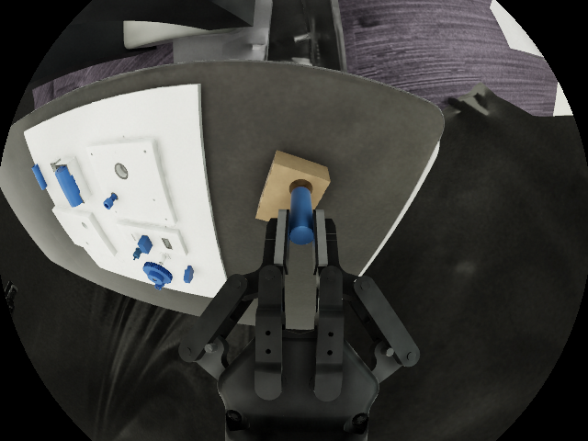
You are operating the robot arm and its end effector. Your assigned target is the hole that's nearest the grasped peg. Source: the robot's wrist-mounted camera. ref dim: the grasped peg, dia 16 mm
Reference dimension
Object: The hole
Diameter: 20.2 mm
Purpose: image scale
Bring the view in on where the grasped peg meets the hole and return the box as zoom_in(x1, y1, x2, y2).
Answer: zoom_in(230, 160, 340, 270)
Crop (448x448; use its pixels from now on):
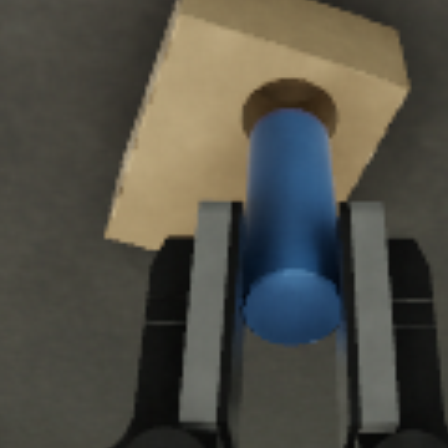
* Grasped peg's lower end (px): [289, 141]
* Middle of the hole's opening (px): [289, 119]
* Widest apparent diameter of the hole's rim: 97 px
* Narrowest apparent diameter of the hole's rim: 78 px
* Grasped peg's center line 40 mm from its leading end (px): [291, 270]
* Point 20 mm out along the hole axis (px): [290, 180]
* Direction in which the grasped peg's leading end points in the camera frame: [0.02, -0.62, 0.78]
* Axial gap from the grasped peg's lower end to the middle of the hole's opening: 8 mm
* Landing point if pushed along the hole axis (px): [288, 119]

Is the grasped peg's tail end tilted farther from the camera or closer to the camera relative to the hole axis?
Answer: Closer

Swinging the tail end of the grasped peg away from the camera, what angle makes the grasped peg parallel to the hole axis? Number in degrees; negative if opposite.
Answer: 5.8
